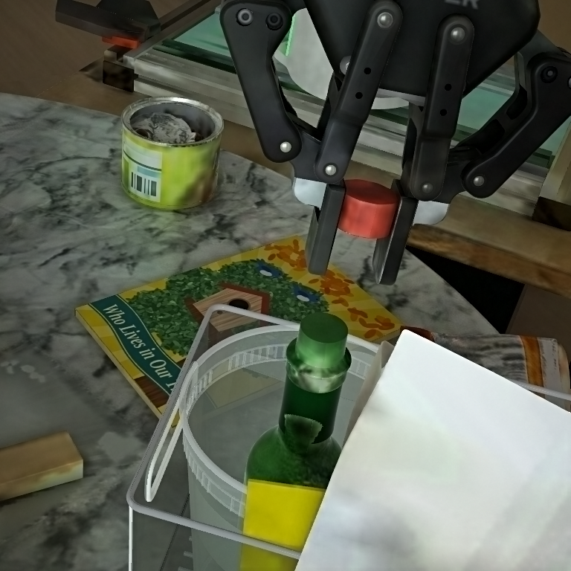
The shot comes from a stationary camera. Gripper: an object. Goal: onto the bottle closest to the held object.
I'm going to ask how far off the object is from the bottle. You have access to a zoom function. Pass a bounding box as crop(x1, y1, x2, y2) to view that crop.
crop(230, 180, 460, 410)
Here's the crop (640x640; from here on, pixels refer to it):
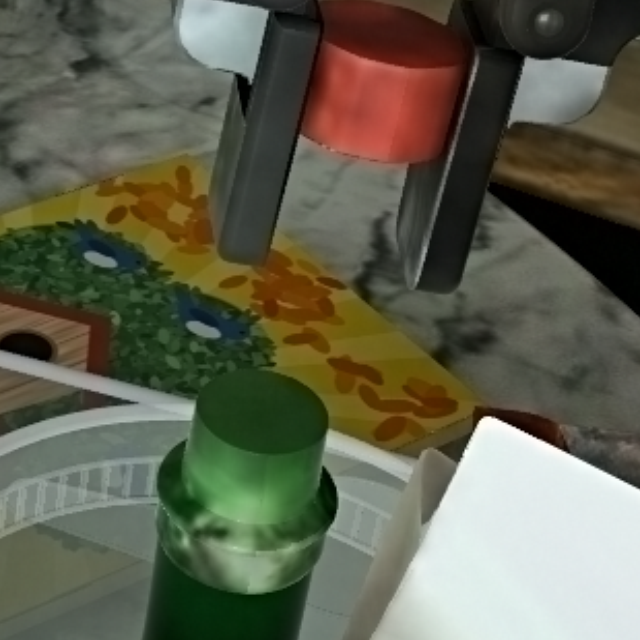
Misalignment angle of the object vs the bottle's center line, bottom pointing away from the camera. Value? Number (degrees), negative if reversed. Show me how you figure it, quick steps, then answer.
If it were straight, the object would be seen about 58° from end-on
It's seen about 67° from end-on
Its tail end leans 67 - 58 = 9° further from the camera, so its bottom points nearer to the camera
So: -9
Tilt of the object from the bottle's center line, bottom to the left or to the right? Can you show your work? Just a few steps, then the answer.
Bottom at (362, 126)
10 mm back along its center line: (380, 60)
If it were straight, that would be at (374, 65)
The difference has a component of 4.5 px to the right
At about 7.31 px/mm, that's 4.5 / 7.31 = 0.6 mm
Its tail end leans asin(0.6 / 10) = 3° that way, so its bottom points to the left
So: Left
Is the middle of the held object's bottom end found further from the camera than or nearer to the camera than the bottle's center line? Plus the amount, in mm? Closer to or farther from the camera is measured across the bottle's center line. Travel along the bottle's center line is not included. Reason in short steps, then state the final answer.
Bottom at (362, 126), bottle at (262, 410)
Gap along the axis ≈ 51.8 mm
Pushed straight on, it lands at (306, 413)
Its miss has a component of 5.8 px further from the camera
Scale that way ≈ 4.16 px/mm
Offset = 5.8 / 4.16 = 1.4 mm
So: Further, 1.4 mm
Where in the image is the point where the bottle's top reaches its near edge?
(253, 453)
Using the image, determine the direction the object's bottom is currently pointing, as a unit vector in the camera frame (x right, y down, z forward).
[-0.20, 0.87, 0.46]
